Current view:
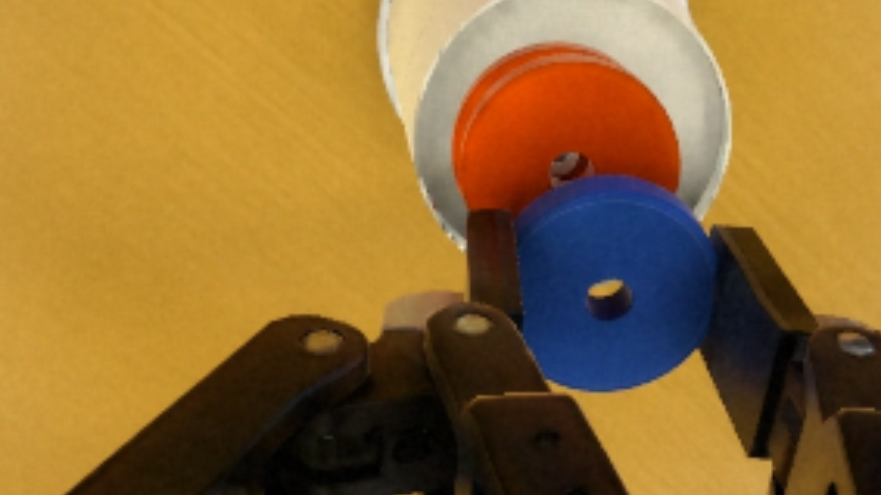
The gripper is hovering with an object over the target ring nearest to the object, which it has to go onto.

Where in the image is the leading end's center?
[601, 273]
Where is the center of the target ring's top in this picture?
[571, 174]
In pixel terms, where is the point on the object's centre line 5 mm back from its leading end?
[605, 286]
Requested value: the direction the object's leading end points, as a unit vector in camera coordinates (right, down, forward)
[-0.03, -0.45, 0.89]
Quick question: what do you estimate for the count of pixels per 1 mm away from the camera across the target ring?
5.7
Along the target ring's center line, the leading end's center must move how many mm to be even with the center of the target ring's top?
3 mm
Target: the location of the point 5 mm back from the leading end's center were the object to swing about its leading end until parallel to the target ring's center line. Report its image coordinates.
[604, 284]
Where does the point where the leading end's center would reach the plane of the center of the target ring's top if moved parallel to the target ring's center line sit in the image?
[598, 266]
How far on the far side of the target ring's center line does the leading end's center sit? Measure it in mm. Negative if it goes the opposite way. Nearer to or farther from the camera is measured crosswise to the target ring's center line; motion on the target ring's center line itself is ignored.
18
